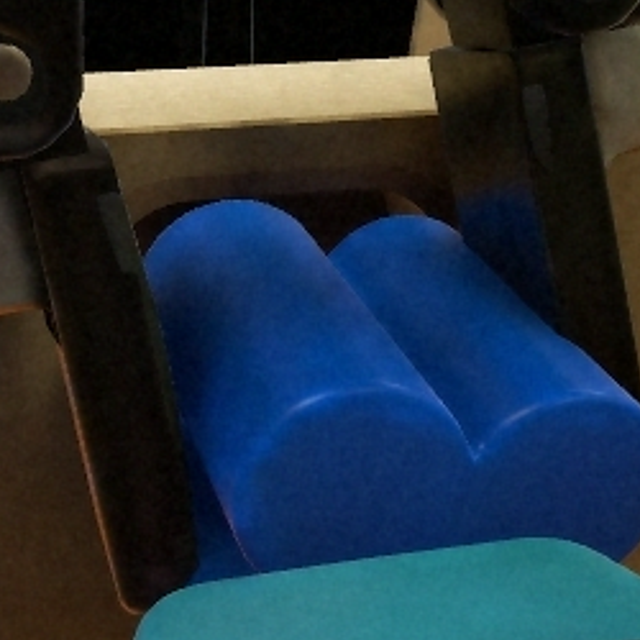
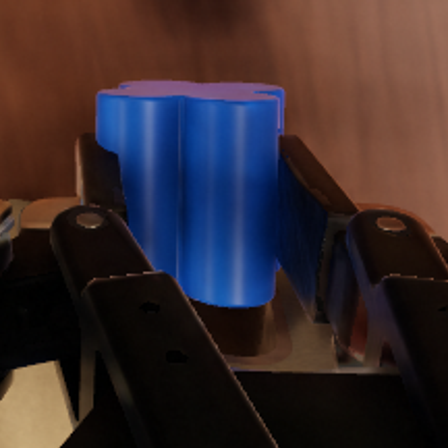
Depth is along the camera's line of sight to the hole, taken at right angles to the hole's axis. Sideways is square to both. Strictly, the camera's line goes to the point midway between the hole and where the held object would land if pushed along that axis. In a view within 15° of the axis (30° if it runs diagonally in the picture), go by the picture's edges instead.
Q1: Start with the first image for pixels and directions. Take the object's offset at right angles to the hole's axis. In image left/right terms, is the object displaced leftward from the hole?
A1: No
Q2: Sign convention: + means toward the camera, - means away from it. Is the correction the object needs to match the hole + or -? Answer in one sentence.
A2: The correction is -.
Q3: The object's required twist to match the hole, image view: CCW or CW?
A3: CCW
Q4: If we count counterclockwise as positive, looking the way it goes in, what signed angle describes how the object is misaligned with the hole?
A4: -11°
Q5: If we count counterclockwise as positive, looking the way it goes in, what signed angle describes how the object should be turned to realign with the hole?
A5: 11°
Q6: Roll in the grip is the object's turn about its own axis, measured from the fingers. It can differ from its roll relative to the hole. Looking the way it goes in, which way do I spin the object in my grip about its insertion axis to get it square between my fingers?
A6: Counterclockwise
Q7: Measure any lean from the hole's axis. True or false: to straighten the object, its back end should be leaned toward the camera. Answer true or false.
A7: true
